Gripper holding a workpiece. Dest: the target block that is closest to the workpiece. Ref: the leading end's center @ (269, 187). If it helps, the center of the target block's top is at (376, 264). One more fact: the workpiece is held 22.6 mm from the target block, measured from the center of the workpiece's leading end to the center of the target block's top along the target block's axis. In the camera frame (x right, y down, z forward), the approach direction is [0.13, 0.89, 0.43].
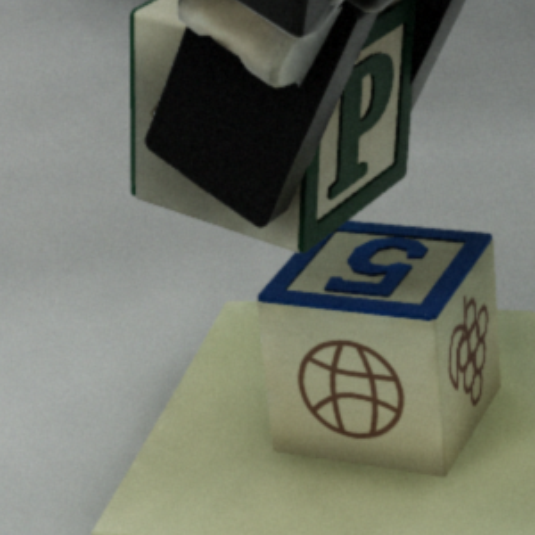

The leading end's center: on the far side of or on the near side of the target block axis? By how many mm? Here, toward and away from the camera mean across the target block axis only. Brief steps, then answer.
Leading end at (269, 187), target block at (376, 264)
Gap along the axis ≈ 22.6 mm
Pushed straight on, it lands at (284, 322)
Its miss has a component of 49.4 px to the near side
Scale that way ≈ 2.91 px/mm
Offset = 49.4 / 2.91 = 17.0 mm
=> Near side, 17.0 mm
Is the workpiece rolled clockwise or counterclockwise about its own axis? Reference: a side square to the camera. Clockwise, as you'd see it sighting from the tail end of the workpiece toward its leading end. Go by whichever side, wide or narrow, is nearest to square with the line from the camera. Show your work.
Across its leading end, its midline runs from (187, 161) to (356, 215)
Square to the camera, that would run from (169, 184) to (370, 190)
So it's rolled about 32° clockwise
=> Clockwise
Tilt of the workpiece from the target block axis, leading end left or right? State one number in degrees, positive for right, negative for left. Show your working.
Leading end at (269, 187)
10 mm back along its center line: (271, 126)
If it were straight, that would be at (263, 124)
The difference has a component of 8.6 px right
At about 6.92 px/mm, that's 8.6 / 6.92 = 1.2 mm
Its tail end leans asin(1.2 / 10) = 7° that way, so its leading end points left
=> -7
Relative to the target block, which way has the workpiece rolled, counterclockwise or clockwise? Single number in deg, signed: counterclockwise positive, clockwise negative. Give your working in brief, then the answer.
Across its leading end, its midline runs from (187, 161) to (356, 215)
Matched to the target block, that would run from (179, 167) to (364, 207)
So it's rolled about 10° clockwise
=> -10
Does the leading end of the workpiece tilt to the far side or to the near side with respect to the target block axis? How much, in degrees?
Far side, 4°
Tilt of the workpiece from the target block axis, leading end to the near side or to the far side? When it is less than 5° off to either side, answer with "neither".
neither
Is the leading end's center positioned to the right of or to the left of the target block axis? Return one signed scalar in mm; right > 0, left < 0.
-15.0
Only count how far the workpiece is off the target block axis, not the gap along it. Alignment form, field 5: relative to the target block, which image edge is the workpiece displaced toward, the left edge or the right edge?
Left edge
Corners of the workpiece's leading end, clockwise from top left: (130, 198), (240, 126), (407, 176), (302, 256)
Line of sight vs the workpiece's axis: 62°
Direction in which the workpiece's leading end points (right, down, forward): [0.01, 0.86, 0.50]
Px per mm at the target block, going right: 6.3
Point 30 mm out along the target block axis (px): (361, 88)
